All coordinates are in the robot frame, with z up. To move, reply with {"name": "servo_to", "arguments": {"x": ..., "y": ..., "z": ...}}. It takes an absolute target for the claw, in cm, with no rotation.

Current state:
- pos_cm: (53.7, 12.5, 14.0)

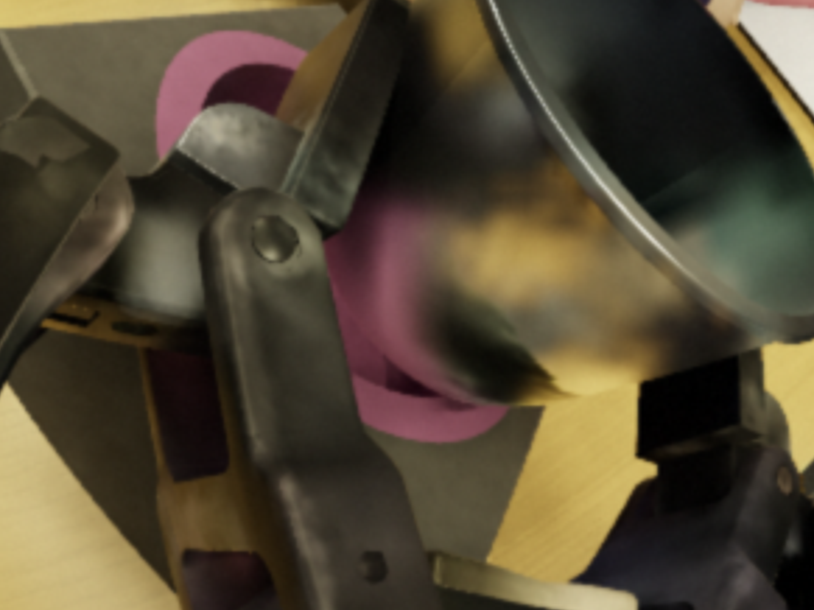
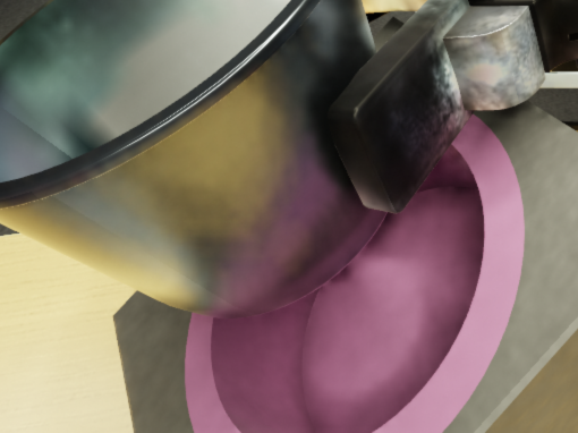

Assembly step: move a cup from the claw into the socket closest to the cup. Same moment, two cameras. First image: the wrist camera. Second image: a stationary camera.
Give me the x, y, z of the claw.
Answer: (53.7, 12.5, 14.0)
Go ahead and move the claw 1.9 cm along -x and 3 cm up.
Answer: {"name": "servo_to", "arguments": {"x": 51.8, "y": 12.5, "z": 17.0}}
